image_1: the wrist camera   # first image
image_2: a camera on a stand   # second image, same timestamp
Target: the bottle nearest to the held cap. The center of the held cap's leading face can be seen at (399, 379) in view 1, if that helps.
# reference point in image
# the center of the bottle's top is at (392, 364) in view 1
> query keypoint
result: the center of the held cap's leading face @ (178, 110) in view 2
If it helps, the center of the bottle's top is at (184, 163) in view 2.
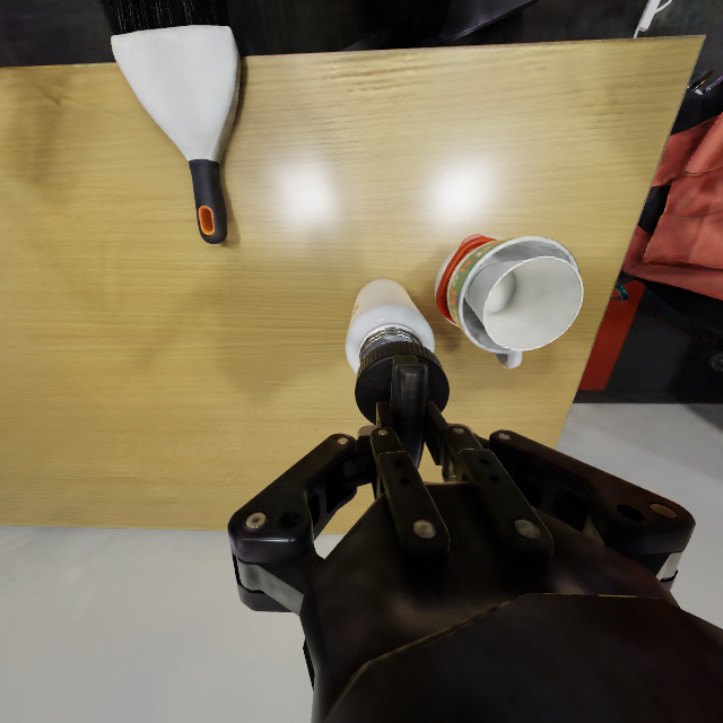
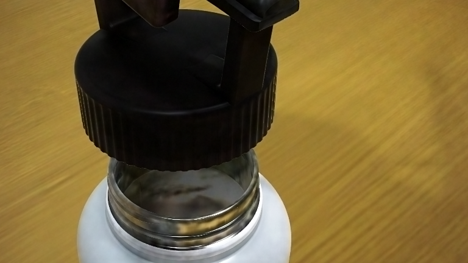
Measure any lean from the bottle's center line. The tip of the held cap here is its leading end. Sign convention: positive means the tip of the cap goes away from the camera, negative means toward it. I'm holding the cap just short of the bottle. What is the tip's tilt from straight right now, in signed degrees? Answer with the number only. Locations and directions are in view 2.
-3
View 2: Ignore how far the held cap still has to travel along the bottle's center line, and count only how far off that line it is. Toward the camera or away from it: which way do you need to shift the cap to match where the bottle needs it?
Away
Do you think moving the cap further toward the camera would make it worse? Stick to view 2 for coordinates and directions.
Yes
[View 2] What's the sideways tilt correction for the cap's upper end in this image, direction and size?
Right, 2°
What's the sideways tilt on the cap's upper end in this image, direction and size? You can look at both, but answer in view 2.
Left, 2°
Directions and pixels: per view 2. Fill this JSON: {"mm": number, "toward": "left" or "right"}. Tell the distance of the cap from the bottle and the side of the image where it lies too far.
{"mm": 2.1, "toward": "left"}
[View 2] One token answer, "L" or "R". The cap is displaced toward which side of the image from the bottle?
L
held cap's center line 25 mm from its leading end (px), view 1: (401, 398)
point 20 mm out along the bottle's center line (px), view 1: (394, 374)
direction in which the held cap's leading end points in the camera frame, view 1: [0.05, -0.47, 0.88]
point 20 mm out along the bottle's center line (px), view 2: (184, 124)
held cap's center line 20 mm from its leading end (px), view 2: (176, 62)
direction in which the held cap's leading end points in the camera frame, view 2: [-0.01, 0.79, 0.61]
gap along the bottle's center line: 28.6 mm
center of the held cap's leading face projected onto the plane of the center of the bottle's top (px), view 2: (179, 167)
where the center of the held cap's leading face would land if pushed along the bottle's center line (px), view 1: (396, 364)
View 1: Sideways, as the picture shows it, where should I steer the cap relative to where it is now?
Further left
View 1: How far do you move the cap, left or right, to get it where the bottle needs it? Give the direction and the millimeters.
3.1 mm left
